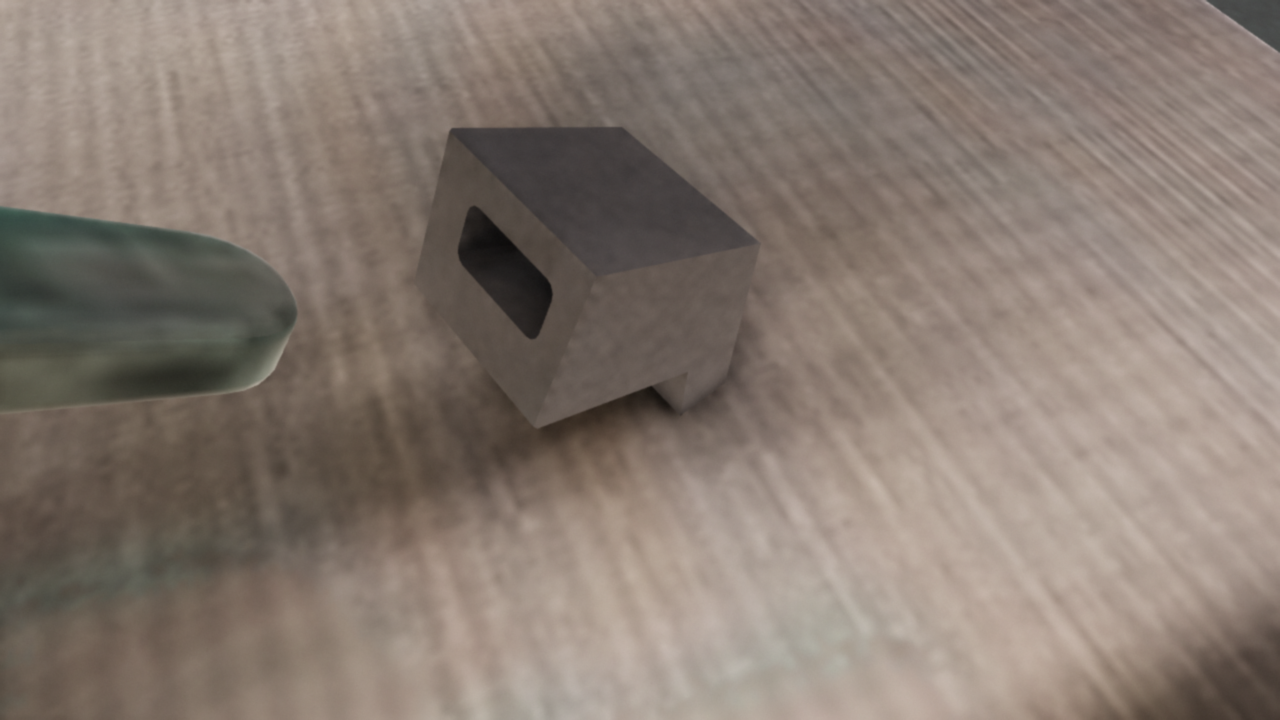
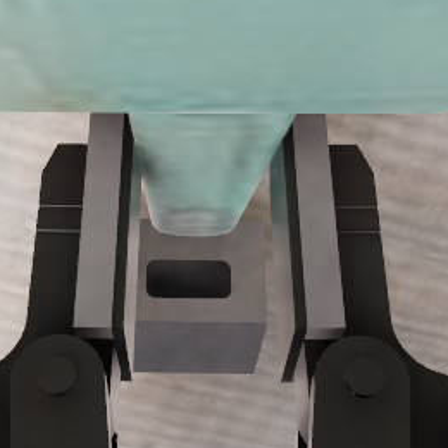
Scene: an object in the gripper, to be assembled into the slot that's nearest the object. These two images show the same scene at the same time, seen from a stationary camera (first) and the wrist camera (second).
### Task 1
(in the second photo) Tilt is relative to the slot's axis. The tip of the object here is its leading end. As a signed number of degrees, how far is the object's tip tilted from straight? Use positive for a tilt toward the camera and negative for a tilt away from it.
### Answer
-16°

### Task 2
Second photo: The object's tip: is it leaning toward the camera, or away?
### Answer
away

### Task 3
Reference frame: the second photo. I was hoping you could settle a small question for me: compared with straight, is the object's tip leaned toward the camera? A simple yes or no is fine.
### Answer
No
